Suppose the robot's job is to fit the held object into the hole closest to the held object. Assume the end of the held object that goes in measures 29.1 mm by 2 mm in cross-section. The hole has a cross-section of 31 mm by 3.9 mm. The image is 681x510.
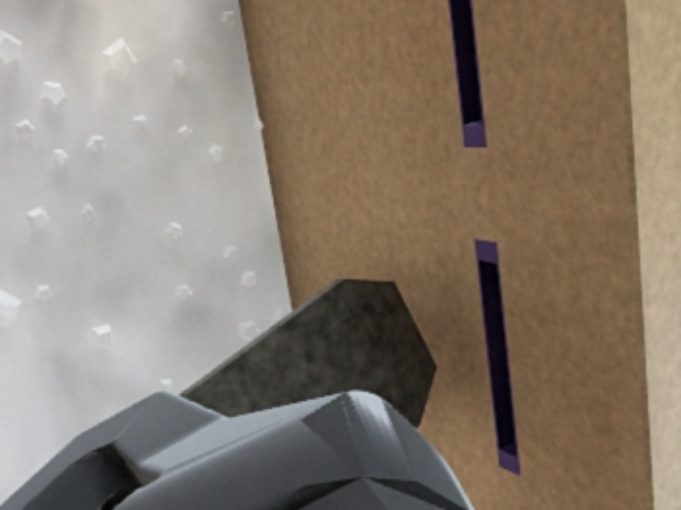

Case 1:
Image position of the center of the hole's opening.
(498, 360)
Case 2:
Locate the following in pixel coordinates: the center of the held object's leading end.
(411, 324)
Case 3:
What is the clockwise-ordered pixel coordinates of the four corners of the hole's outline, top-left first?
(478, 259), (497, 263), (517, 457), (499, 449)
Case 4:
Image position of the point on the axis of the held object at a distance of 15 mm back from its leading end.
(349, 379)
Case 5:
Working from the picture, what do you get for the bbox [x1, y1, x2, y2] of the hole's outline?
[478, 259, 517, 457]
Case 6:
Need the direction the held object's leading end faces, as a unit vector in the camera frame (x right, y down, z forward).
[0.72, -0.54, 0.44]
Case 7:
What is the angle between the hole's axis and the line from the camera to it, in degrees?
53 degrees
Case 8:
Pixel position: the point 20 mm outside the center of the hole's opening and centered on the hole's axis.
(389, 403)
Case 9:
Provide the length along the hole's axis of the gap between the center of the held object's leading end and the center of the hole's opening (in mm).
5.8 mm
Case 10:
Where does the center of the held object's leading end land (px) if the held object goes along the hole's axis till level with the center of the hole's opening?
(440, 314)
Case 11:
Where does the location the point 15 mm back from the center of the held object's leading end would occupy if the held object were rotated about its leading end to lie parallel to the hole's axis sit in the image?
(332, 353)
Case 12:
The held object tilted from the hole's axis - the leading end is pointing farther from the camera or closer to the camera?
farther
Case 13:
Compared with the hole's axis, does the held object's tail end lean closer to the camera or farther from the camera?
closer
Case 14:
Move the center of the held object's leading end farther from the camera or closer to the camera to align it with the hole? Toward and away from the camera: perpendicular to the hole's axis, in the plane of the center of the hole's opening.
closer
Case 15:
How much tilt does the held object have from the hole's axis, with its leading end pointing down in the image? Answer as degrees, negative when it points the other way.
-18
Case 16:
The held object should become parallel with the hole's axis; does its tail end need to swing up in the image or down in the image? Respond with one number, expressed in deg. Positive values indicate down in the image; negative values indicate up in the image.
-18
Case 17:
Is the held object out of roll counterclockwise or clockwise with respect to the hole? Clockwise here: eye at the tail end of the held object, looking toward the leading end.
counterclockwise
